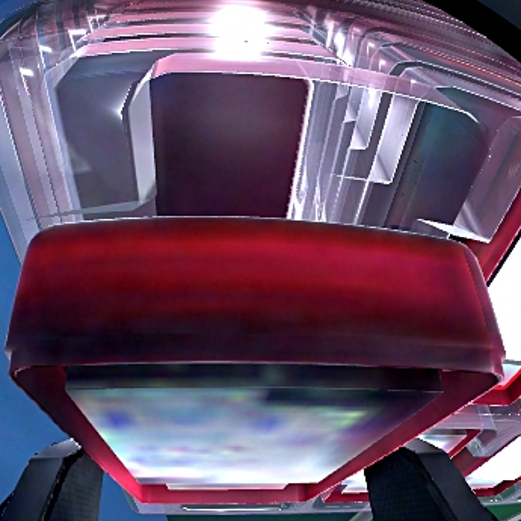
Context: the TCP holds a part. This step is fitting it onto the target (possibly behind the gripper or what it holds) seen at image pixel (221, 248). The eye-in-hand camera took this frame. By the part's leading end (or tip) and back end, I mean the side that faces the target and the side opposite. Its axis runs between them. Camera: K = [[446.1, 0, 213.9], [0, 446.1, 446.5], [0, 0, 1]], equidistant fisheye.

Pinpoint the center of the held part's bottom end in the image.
(234,388)

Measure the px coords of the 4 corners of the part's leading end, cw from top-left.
(24,221), (480,240), (304,448), (140,449)

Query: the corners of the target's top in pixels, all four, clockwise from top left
(144,65), (316,72), (262,359), (168,358)

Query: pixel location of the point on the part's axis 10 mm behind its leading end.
(235,430)

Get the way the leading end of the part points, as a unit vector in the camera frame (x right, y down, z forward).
[-0.01, -0.97, 0.25]

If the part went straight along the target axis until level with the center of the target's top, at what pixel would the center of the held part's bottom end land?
(228,249)

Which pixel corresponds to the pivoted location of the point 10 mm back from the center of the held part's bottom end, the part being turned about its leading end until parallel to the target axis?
(236,427)

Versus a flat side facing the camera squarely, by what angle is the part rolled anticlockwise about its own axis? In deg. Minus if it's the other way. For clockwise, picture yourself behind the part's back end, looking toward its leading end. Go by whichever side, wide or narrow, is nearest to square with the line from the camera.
-4.6

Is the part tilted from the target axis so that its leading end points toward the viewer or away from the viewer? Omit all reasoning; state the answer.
Toward

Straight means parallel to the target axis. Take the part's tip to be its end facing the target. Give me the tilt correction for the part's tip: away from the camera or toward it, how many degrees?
Away from the camera, 10.2°

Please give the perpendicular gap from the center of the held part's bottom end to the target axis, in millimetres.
2.1
